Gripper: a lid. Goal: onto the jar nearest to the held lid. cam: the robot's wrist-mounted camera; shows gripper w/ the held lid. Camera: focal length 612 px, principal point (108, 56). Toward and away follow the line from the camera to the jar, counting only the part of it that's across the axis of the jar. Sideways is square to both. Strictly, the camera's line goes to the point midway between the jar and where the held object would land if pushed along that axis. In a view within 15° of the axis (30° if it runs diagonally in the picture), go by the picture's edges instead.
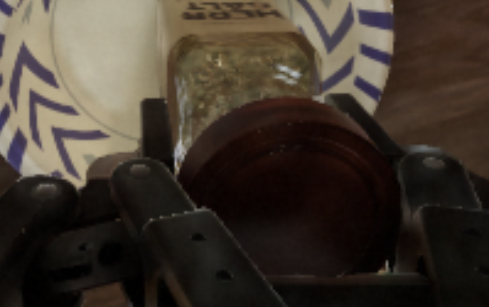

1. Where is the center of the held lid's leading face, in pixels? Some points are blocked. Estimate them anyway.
(276, 189)
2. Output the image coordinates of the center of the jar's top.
(262, 154)
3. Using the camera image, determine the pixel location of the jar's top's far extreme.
(288, 211)
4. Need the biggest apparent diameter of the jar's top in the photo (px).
148
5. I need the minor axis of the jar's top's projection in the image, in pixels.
128
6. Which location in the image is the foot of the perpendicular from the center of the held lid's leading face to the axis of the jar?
(288, 210)
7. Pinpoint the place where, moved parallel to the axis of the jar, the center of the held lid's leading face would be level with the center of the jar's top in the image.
(252, 135)
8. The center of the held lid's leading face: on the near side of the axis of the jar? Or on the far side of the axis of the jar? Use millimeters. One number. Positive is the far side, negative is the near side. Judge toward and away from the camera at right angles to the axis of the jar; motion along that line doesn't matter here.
-5.9
